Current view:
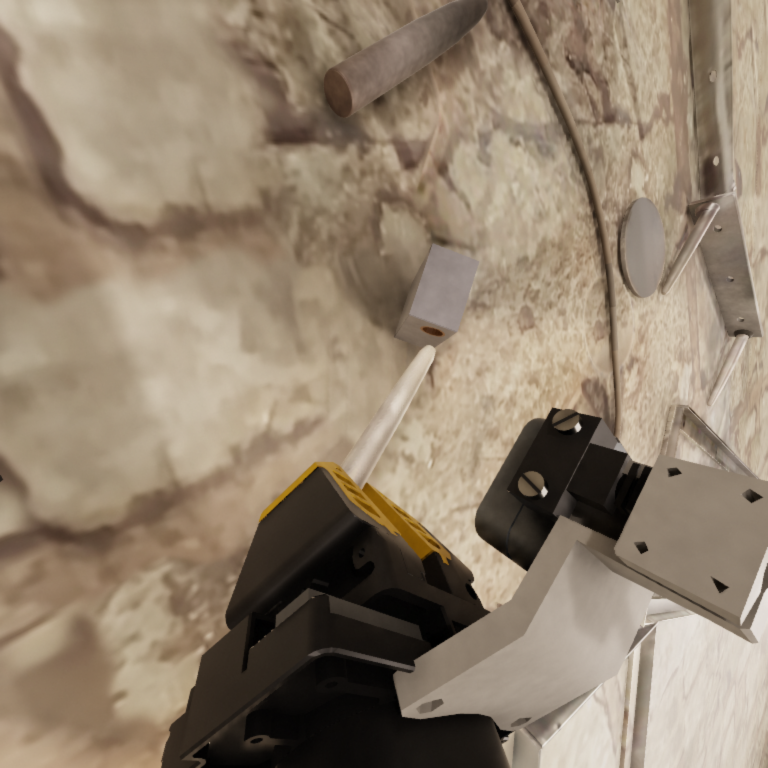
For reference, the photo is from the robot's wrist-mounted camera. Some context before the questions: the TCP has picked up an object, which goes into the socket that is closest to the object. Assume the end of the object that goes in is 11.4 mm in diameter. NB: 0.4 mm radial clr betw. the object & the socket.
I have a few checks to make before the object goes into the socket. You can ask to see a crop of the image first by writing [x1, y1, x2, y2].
[370, 320, 470, 420]
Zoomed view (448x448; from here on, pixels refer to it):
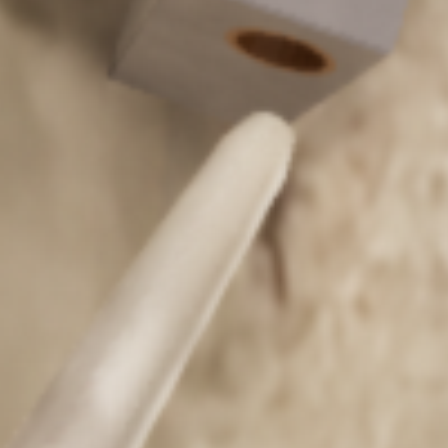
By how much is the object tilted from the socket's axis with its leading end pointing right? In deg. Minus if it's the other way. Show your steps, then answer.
Leading end at (274, 123)
30 mm back along its center line: (153, 317)
If it were straight, that would be at (203, 347)
The difference has a component of 56.0 px left
At about 8.13 px/mm, that's 56.0 / 8.13 = 6.9 mm
Its rear end leans asin(6.9 / 30) = 13° that way, so its leading end points right
Final answer: 13
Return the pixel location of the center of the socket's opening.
(280, 51)
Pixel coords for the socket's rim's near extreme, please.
(284, 37)
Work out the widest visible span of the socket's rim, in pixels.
95 px
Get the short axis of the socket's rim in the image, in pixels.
29 px
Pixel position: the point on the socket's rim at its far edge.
(276, 65)
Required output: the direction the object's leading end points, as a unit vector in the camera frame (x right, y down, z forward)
[0.53, -0.82, 0.23]
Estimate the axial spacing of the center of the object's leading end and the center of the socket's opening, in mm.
10.1 mm
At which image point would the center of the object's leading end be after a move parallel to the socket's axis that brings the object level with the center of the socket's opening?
(298, 50)
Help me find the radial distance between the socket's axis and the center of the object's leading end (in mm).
3.6 mm
